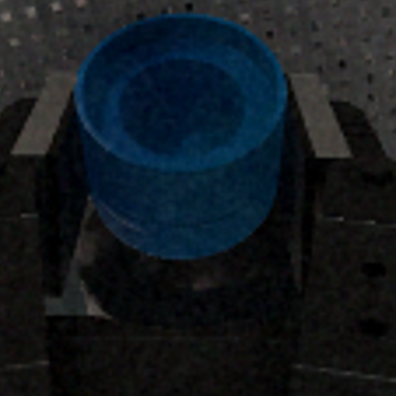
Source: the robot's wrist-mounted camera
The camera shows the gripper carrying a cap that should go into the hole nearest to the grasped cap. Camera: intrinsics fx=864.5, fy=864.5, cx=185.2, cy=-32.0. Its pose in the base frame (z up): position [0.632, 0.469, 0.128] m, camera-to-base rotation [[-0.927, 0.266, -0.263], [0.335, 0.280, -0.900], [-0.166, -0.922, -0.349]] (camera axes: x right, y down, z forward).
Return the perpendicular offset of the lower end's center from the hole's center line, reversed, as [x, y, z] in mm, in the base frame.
[-6.6, -2.1, 0.0]

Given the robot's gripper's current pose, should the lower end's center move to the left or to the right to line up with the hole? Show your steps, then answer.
Lower end at (184, 180), hole at (225, 222)
Gap along the axis ≈ 13.3 mm
Pushed straight in, it lands at (197, 241)
Its miss has a component of 31.7 px to the left
Scale that way ≈ 5.44 px/mm
Offset = 31.7 / 5.44 = 5.8 mm
So: Right

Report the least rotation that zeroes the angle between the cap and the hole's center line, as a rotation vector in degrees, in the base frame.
[20, 1, 0]

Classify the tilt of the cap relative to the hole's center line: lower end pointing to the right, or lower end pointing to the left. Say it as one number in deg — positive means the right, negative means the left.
-6

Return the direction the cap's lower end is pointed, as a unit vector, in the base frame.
[0.02, -0.34, -0.94]

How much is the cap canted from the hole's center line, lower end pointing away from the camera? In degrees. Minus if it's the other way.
19

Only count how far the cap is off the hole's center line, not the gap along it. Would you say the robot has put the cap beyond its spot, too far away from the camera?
No

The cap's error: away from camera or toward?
Toward the camera.

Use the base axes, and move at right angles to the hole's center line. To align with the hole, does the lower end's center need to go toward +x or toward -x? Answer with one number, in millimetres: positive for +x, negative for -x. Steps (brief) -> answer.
Move to the right ≈ 5.8 mm, along [-0.97, 0.25, 0.00]
Move further from the camera ≈ 3.6 mm, along [-0.25, -0.97, 0.00]
x: 5.8 × -0.97 + 3.6 × -0.25 = -6.5 mm
So: -6.5

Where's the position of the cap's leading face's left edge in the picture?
(90, 192)

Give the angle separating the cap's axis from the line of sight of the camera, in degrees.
37
